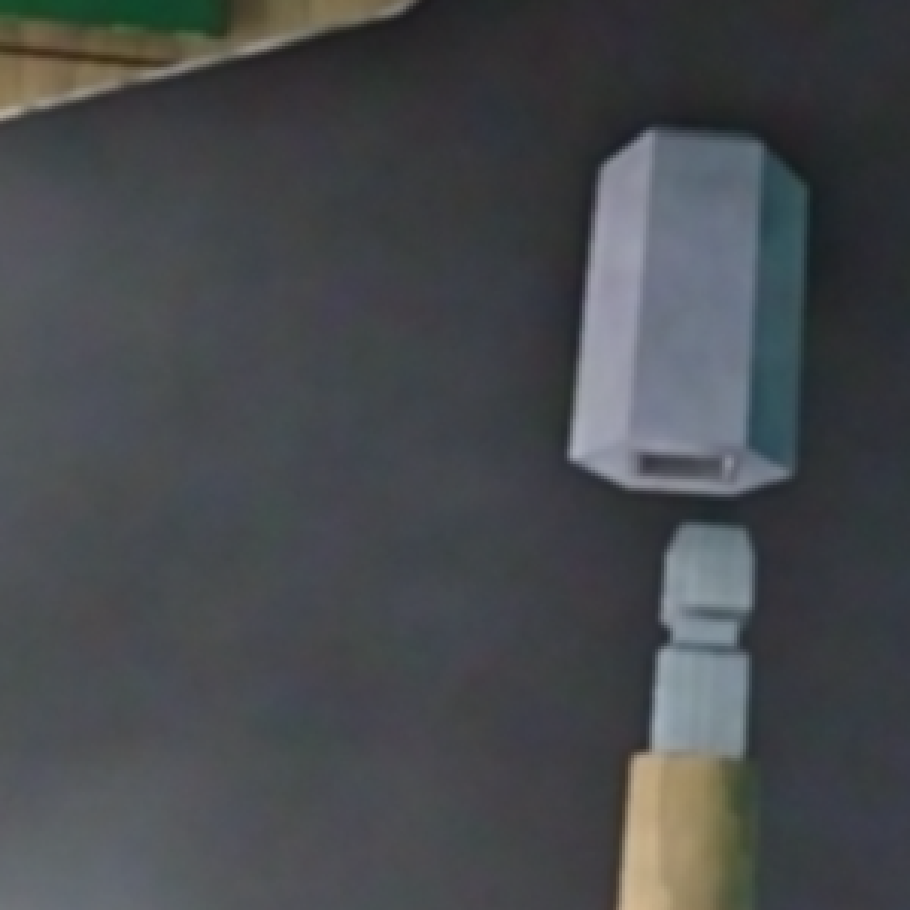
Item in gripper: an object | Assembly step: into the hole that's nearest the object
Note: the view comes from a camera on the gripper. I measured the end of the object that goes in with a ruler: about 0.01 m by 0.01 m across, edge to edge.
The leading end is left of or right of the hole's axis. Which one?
Right
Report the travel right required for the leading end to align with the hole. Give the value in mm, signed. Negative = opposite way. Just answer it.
-4.0
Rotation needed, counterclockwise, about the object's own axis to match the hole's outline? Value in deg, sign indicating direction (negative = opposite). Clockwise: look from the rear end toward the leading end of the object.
0
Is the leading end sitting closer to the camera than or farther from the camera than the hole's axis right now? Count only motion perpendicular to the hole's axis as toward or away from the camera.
Closer
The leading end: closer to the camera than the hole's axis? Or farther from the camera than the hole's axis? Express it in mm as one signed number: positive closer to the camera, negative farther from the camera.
3.0
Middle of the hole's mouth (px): [683, 467]
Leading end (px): [711, 533]
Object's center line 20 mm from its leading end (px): [700, 707]
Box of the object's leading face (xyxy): [674, 521, 750, 545]
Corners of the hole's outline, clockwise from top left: [637, 452], [731, 458], [726, 482], [637, 476]
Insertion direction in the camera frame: [0.04, -0.92, 0.40]
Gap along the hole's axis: 8.5 mm
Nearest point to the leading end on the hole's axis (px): [678, 536]
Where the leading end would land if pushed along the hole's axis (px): [716, 463]
